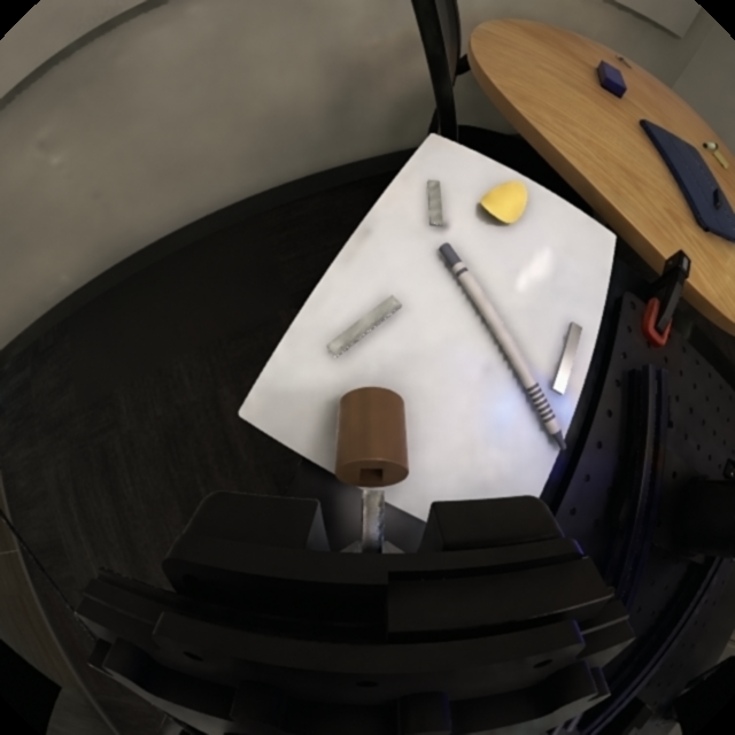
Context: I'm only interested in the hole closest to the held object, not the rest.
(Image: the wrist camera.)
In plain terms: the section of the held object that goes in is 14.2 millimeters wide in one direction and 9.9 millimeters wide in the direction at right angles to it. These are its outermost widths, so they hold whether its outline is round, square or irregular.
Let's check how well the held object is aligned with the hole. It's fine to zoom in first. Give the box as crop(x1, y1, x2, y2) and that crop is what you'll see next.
crop(330, 440, 450, 560)
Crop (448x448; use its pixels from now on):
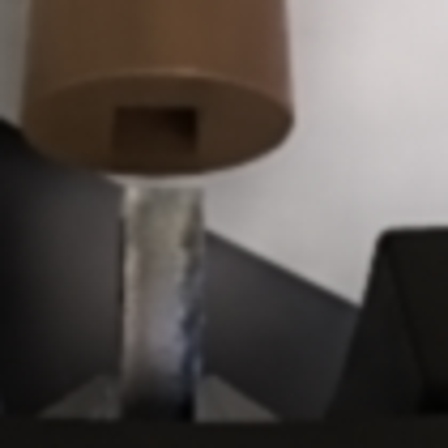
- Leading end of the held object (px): x=161, y=189
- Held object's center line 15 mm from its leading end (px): x=159, y=301
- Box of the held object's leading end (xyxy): [122, 184, 203, 193]
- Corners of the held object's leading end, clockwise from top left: x=124, y=184, x=203, y=186, x=195, y=193, x=122, y=191
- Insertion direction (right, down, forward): [0.01, -0.76, 0.65]
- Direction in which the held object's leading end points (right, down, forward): [0.02, -0.91, 0.41]
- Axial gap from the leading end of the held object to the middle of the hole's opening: 9.1 mm
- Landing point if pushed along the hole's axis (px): x=161, y=126
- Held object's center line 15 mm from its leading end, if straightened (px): x=161, y=298

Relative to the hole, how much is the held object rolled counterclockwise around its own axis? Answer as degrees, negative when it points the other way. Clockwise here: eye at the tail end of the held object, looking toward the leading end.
0

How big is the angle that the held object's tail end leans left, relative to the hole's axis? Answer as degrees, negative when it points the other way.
+1

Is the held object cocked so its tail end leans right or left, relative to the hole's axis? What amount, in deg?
1 deg left

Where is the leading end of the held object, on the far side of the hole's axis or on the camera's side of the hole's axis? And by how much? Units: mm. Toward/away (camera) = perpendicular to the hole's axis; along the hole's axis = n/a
1.7 mm to the camera's side

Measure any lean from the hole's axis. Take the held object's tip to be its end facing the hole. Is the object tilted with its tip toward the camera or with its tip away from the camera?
It's tilted 16° with its tip toward the camera.
